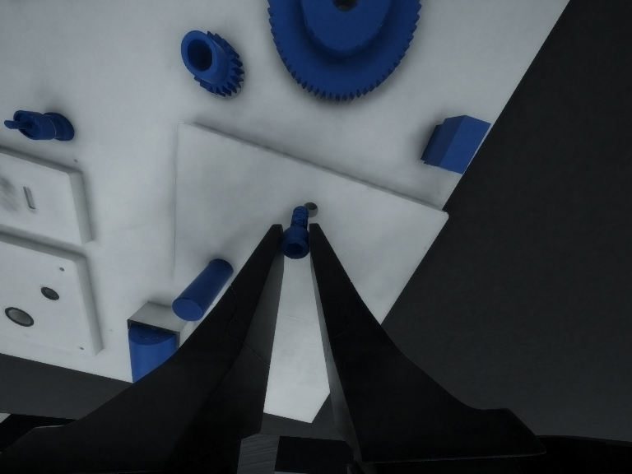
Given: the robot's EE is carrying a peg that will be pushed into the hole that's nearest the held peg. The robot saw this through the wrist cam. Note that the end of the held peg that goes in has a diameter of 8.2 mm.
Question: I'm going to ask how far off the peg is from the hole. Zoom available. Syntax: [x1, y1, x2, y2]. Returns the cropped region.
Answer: [260, 170, 360, 270]
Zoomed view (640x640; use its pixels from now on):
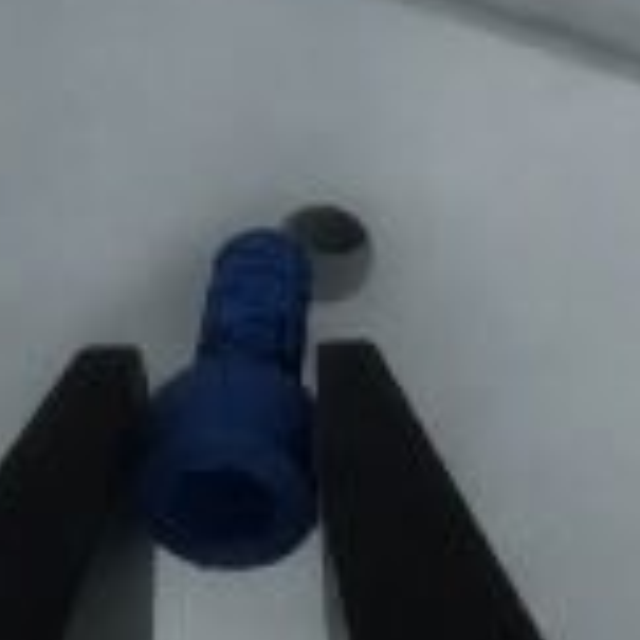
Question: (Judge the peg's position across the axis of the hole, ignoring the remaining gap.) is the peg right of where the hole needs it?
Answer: no
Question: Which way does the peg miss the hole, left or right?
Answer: left
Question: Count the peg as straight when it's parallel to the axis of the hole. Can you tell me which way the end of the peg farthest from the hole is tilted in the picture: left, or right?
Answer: Right
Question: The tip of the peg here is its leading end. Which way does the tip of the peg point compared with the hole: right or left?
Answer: Left
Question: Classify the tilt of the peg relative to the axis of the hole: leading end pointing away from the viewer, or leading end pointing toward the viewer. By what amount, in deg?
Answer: 14° toward
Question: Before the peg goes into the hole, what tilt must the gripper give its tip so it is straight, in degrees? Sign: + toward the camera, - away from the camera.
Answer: -14°
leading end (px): [264, 267]
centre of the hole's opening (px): [322, 255]
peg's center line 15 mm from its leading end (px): [246, 377]
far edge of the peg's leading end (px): [252, 306]
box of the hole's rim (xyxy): [272, 206, 372, 303]
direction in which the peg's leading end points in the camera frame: [0.03, -0.64, 0.77]
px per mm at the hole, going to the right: 11.4
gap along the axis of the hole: 7.9 mm
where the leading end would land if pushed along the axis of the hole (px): [273, 239]
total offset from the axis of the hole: 4.5 mm
